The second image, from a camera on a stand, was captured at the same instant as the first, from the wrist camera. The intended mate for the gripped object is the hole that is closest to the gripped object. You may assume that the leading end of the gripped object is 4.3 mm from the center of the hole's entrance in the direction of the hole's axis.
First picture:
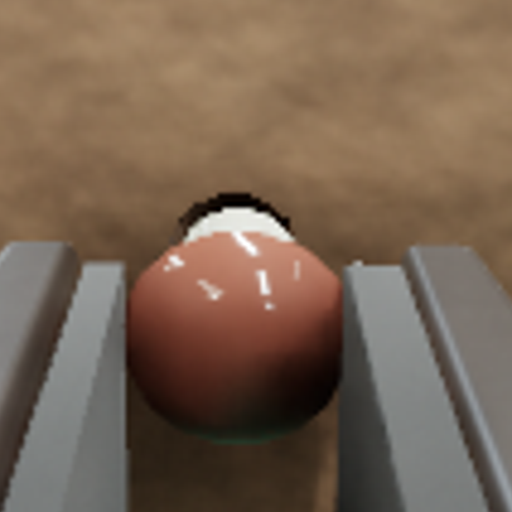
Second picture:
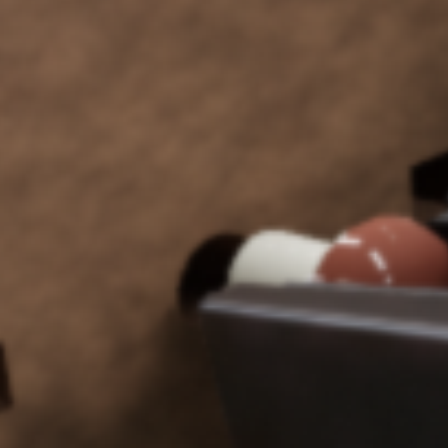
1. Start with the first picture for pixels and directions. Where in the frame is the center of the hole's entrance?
[233, 252]
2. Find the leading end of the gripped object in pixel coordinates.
[238, 261]
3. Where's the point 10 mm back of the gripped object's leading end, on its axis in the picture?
[238, 346]
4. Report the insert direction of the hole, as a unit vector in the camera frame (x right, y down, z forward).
[-0.01, -0.57, 0.82]
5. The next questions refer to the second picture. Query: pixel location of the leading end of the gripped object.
[264, 276]
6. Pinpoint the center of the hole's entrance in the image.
[219, 282]
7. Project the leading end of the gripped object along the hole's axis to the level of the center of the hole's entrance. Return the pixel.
[220, 262]
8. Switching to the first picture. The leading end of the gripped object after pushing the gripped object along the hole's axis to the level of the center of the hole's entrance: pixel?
[238, 229]
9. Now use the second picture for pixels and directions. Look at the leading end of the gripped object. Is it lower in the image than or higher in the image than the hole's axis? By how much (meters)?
Higher, 0.0014 m
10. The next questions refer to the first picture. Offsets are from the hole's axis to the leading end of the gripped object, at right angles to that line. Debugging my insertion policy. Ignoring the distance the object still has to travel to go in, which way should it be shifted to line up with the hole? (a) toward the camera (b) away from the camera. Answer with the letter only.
b
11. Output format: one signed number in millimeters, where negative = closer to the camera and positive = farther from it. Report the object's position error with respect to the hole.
-1.5
